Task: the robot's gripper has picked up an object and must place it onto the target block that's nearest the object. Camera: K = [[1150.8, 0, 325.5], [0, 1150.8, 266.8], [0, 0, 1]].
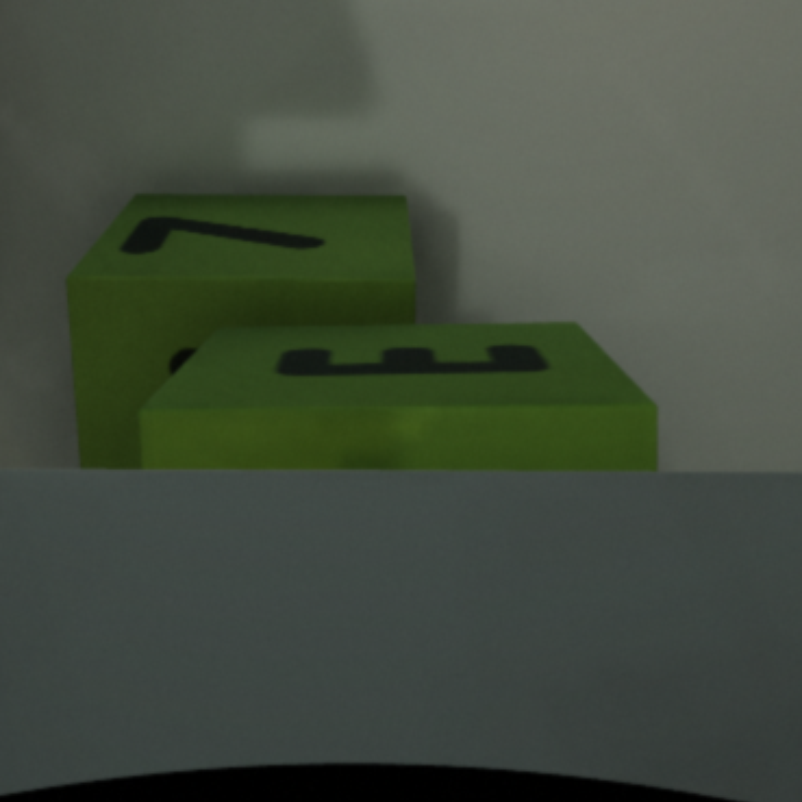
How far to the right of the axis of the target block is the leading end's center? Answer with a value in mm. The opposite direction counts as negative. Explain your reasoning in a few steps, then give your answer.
Leading end at [399, 499], target block at [244, 437]
Gap along the axis ≈ 8.7 mm
Pushed straight on, it lands at [397, 470]
Its miss has a component of 156.1 px to the right
Scale that way ≈ 6.84 px/mm
Offset = 156.1 / 6.84 = 22.8 mm
So: +22.8

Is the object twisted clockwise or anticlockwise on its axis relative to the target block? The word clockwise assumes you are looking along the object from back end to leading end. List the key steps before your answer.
Across its leading end, its midline runs from [223, 500] to [578, 498]
Matched to the target block, that would run from [223, 493] to [578, 505]
So it's rolled about 2° anticlockwise
So: anticlockwise

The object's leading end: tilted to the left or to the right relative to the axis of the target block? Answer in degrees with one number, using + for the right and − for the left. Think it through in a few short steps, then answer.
Leading end at [399, 499]
10 mm back along its center line: [398, 522]
If it were straight, that would be at [400, 536]
The difference has a component of 3.1 px to the left
At about 7.65 px/mm, that's 3.1 / 7.65 = 0.4 mm
Its back end leans asin(0.4 / 10) = 2° that way, so its leading end points to the right
So: +2

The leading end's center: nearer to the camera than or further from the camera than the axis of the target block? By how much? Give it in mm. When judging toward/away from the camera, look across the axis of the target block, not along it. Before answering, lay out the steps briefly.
Leading end at [399, 499], target block at [244, 437]
Gap along the axis ≈ 8.7 mm
Pushed straight on, it lands at [397, 470]
Its miss has a component of 16.3 px further from the camera
Scale that way ≈ 6.19 px/mm
Offset = 16.3 / 6.19 = 2.6 mm
So: 2.6 mm further

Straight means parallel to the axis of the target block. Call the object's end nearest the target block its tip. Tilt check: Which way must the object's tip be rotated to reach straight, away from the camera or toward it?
The tip must be rotated 11° toward the camera.

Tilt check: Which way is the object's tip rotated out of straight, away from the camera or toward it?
The tip is rotated 11° away from the camera.

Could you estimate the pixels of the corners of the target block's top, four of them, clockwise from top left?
[64, 273], [419, 278], [410, 590], [85, 581]

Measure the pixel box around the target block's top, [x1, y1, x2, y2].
[64, 273, 419, 590]

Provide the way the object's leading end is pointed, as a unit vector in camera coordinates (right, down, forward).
[0.06, -0.11, 0.99]
